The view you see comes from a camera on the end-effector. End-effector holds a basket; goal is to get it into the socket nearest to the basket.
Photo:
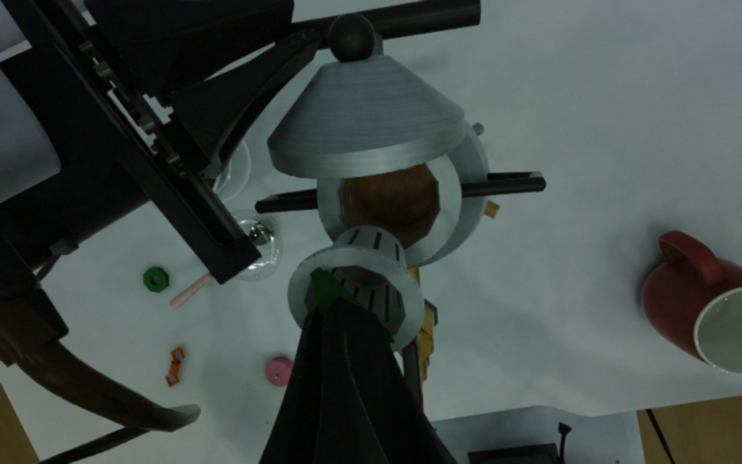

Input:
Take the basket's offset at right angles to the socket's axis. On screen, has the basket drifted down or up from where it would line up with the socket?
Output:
Down
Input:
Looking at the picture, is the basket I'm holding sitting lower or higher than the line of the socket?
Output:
lower
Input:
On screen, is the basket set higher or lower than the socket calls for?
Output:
lower
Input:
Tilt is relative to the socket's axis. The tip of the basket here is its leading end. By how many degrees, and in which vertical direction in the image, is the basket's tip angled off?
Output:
16° up
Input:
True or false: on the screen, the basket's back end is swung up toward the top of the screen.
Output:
False
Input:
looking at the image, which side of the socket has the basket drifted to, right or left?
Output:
left
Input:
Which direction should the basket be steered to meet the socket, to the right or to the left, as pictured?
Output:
It should be steered to the right.
